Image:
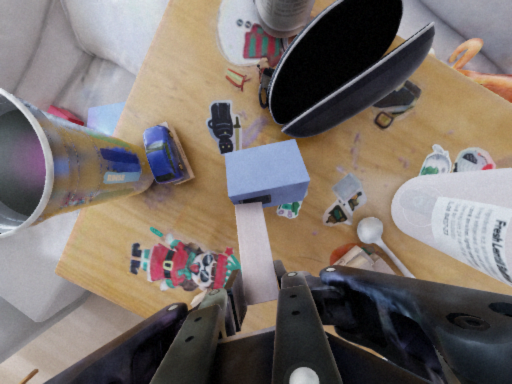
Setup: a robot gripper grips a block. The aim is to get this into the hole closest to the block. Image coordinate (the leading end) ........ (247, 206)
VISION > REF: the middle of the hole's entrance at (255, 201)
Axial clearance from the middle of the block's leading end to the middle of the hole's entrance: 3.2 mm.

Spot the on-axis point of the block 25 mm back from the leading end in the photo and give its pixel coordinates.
(251, 232)
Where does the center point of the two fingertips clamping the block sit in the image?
(260, 278)
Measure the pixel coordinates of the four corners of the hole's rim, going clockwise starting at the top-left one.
(239, 200), (269, 194), (270, 202), (243, 207)
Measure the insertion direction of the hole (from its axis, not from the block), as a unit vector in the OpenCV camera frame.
[-0.15, -0.87, 0.46]
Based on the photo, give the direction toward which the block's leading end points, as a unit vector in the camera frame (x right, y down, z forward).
[-0.16, -0.87, 0.47]
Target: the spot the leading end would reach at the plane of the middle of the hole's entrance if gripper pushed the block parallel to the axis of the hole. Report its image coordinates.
(247, 203)
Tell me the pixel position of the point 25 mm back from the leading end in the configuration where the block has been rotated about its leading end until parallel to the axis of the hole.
(251, 232)
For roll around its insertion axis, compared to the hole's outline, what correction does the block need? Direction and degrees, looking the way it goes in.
Counterclockwise 12°
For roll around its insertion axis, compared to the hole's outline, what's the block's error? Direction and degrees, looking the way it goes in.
Clockwise 12°
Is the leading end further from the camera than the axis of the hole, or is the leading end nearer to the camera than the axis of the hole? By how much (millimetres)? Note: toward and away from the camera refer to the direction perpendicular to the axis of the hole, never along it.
Unclear from this view: probably between 2.0 mm nearer and 8.0 mm further. I'd look again from closer, or from another side.
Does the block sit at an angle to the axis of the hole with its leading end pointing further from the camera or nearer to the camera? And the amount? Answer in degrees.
0 degrees
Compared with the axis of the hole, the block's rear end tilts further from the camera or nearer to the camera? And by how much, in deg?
0 degrees
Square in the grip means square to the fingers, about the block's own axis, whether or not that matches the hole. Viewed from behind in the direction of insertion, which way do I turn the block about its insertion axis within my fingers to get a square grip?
Anticlockwise
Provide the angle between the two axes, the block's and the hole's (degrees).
1
